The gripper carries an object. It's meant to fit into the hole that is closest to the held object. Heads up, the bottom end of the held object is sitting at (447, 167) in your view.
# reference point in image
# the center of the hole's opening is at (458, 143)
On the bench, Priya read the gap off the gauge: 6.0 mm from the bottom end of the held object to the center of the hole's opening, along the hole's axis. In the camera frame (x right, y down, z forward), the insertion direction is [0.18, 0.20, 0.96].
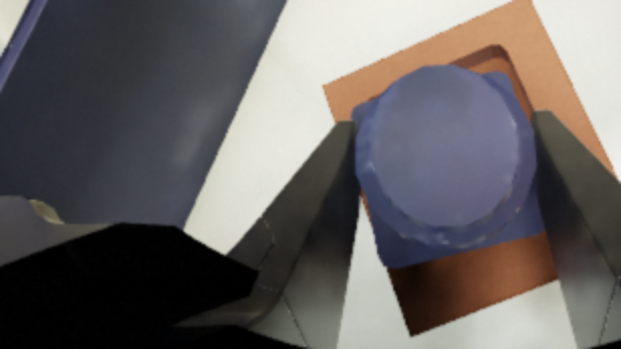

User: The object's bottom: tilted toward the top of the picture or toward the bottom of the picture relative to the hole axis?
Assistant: Down

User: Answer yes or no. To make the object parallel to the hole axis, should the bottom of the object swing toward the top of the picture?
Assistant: Yes

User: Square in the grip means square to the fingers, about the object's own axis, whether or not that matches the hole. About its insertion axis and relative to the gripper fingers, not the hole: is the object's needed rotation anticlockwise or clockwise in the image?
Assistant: clockwise

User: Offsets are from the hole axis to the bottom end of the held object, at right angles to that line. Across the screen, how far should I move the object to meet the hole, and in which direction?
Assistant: 2 mm to the right

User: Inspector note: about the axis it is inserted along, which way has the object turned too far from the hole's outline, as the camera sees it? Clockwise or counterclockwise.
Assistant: clockwise

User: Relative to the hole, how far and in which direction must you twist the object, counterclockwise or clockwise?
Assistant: Twist it 8° counterclockwise.

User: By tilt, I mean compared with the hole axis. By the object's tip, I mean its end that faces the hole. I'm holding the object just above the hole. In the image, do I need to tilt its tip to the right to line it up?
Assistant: Yes

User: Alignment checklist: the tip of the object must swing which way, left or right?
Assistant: right

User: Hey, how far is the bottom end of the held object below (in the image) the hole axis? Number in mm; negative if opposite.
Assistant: +7

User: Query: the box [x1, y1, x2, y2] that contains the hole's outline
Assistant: [358, 39, 570, 251]

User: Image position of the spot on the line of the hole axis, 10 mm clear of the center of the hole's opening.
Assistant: (453, 136)

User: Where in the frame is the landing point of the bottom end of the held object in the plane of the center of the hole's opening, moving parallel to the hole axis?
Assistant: (450, 169)

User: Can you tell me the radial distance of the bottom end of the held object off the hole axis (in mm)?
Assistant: 7
